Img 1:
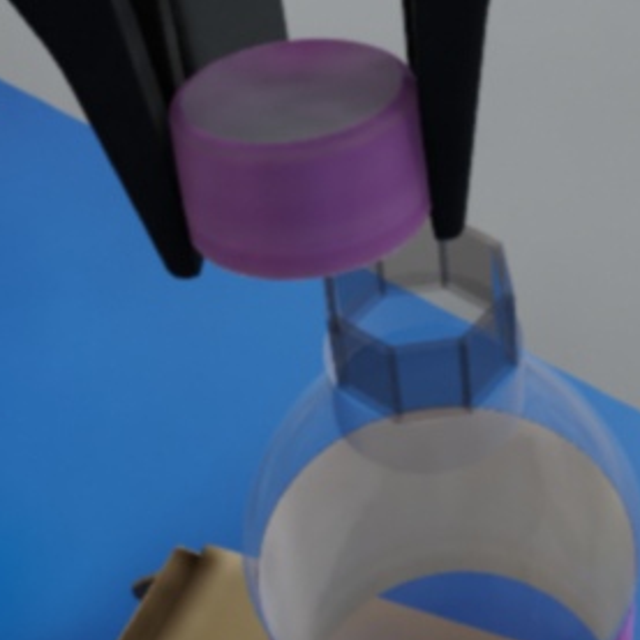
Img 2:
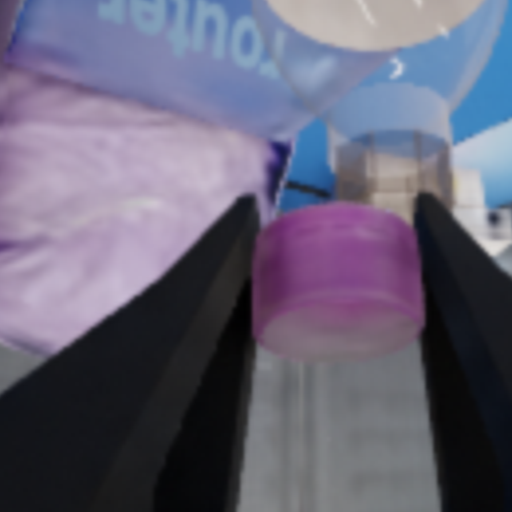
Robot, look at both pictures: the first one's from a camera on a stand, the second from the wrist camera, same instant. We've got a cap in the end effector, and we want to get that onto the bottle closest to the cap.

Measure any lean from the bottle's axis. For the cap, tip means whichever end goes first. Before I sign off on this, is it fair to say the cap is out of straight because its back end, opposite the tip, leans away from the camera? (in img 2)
No

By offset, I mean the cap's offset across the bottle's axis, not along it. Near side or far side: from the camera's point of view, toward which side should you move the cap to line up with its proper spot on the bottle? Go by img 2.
Far side

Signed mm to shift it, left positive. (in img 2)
-12 mm

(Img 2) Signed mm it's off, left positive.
12 mm
